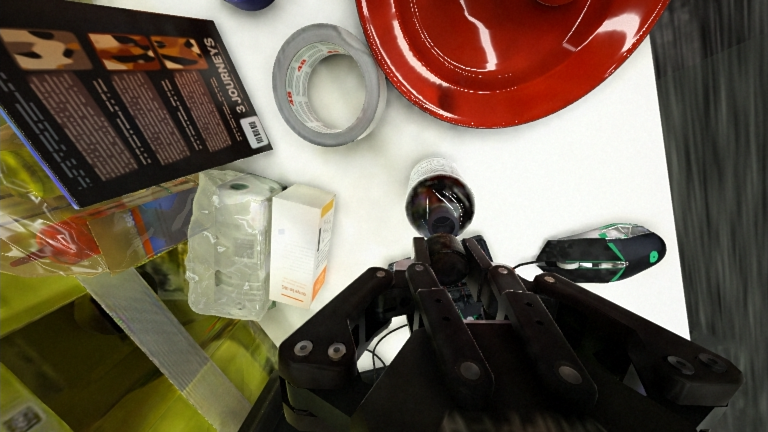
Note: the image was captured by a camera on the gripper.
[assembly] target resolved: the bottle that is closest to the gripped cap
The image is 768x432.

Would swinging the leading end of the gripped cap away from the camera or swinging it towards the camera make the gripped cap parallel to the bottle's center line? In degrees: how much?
3° away
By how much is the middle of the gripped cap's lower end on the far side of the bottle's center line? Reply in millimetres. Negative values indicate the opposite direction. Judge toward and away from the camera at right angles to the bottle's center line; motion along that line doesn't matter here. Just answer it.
7
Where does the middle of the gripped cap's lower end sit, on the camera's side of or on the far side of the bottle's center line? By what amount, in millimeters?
7 mm to the far side
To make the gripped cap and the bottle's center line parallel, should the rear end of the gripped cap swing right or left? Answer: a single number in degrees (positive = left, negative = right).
5
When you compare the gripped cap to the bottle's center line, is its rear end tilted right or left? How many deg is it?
5° right
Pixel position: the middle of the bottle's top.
[443, 227]
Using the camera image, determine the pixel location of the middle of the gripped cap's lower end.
[441, 250]
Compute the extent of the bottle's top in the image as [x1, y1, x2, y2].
[427, 212, 459, 240]
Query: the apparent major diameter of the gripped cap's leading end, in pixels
42
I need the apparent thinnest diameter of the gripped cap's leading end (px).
35
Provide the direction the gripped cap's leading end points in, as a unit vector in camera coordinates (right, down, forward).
[0.03, -0.41, 0.91]
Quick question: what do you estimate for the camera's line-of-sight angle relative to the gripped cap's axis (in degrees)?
33
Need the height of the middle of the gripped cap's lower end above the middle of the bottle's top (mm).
21
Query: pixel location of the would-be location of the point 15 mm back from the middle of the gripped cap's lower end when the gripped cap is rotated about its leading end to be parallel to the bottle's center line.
[442, 263]
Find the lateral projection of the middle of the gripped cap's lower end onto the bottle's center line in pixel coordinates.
[445, 240]
